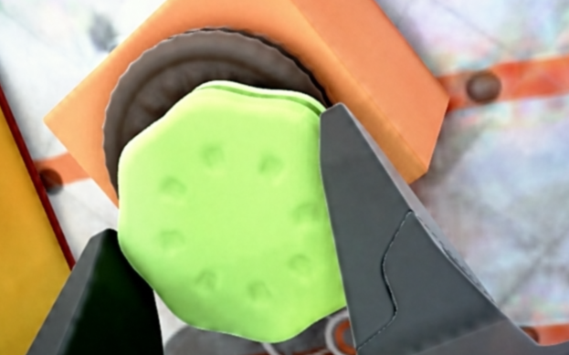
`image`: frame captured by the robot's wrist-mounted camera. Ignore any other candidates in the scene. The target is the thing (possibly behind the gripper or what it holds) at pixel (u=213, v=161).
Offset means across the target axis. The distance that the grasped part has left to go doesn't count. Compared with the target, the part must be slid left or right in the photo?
Left
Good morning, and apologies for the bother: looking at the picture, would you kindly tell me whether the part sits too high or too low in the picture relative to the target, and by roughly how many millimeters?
Too low, by 4 mm
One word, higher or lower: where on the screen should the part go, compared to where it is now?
higher
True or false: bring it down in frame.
False
